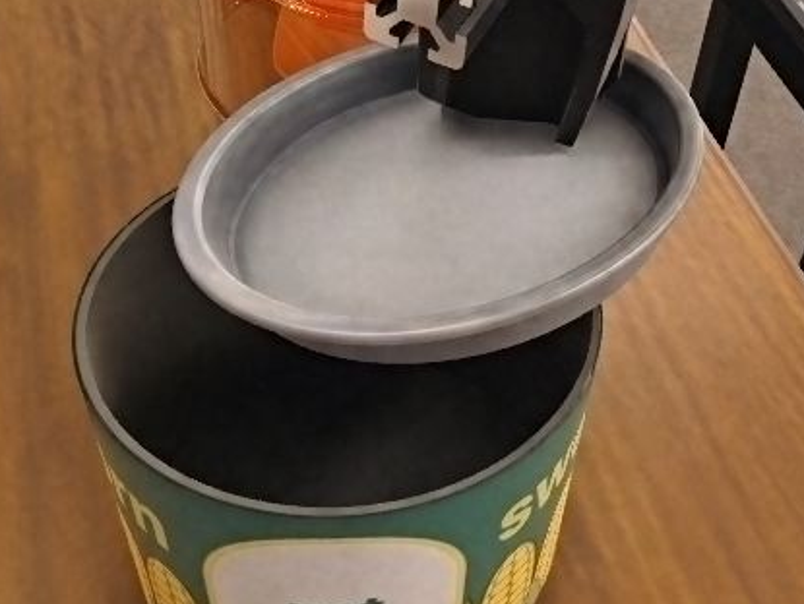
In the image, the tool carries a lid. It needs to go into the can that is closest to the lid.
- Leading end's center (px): (458, 203)
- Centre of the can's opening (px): (356, 303)
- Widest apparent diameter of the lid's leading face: 457 px
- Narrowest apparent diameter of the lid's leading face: 268 px
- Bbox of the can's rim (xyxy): [87, 152, 591, 508]
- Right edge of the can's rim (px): (592, 307)
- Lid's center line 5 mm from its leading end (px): (450, 173)
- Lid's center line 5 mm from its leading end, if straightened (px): (460, 175)
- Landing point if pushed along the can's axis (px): (454, 254)
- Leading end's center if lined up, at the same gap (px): (355, 251)
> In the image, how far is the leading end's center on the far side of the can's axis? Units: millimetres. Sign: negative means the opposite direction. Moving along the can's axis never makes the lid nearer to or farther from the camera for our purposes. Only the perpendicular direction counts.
9.6
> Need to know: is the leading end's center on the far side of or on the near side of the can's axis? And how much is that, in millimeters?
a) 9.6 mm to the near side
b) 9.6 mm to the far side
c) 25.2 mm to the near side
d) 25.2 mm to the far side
b
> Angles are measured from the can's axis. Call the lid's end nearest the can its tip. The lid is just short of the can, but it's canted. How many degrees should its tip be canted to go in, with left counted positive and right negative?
+14.3°
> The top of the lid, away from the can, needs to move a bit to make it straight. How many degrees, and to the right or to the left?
14.3° to the right
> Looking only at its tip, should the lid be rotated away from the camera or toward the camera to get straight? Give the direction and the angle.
Away from the camera, 5.9°
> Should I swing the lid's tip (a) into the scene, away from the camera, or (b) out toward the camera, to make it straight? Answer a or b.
a
